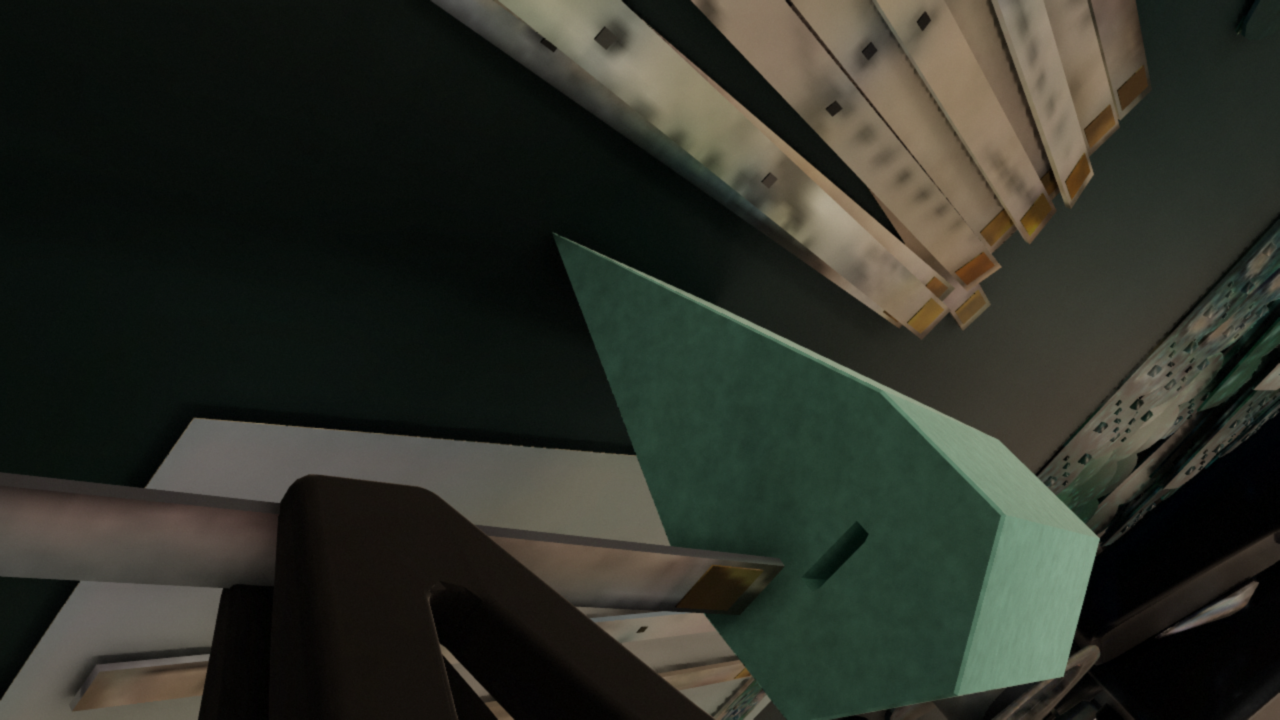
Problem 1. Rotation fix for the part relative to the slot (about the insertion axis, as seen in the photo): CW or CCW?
CCW

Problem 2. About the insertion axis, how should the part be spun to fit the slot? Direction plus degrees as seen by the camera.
CCW 2°

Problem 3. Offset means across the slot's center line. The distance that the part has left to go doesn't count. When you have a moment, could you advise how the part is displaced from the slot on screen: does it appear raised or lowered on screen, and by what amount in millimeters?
Lowered, 4.2 mm

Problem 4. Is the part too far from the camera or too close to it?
Too far from the camera, by 9.0 mm.

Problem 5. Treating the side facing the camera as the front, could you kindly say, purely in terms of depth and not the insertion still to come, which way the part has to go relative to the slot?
Toward the front

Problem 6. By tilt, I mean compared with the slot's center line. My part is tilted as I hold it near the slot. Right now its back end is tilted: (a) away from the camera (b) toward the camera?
a

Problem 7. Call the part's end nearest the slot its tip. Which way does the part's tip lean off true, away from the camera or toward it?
Toward
